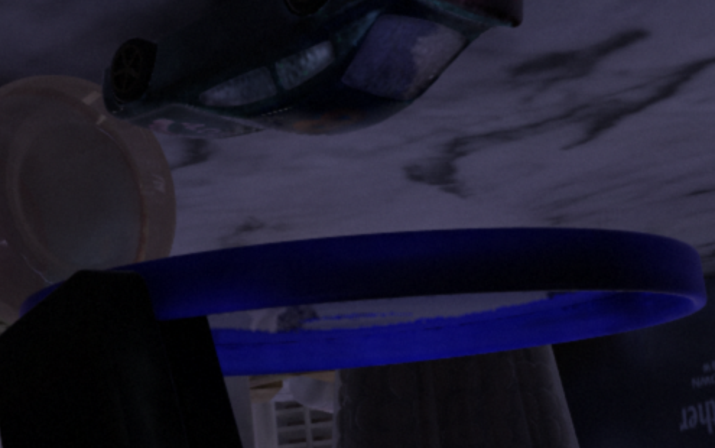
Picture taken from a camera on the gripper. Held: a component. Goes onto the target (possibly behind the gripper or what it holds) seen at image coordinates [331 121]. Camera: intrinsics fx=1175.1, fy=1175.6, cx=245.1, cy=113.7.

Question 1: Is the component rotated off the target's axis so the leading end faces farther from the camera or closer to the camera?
Closer

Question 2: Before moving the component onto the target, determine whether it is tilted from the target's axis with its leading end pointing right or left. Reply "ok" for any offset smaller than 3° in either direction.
ok

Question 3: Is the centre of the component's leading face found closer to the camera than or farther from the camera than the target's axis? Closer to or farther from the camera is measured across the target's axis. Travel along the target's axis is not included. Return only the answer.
Closer

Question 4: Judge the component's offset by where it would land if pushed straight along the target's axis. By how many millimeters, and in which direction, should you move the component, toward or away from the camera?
1.5 mm away from the camera

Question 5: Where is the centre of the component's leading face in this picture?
[352, 287]

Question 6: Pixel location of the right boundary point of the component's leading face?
[686, 260]

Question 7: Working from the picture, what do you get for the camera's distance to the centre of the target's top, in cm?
16.6 cm

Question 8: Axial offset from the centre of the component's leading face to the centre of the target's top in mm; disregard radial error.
23.9 mm

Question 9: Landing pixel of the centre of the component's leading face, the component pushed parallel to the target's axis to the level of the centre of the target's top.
[336, 117]

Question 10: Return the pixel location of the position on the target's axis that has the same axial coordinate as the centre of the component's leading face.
[346, 290]

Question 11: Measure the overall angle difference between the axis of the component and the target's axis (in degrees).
2
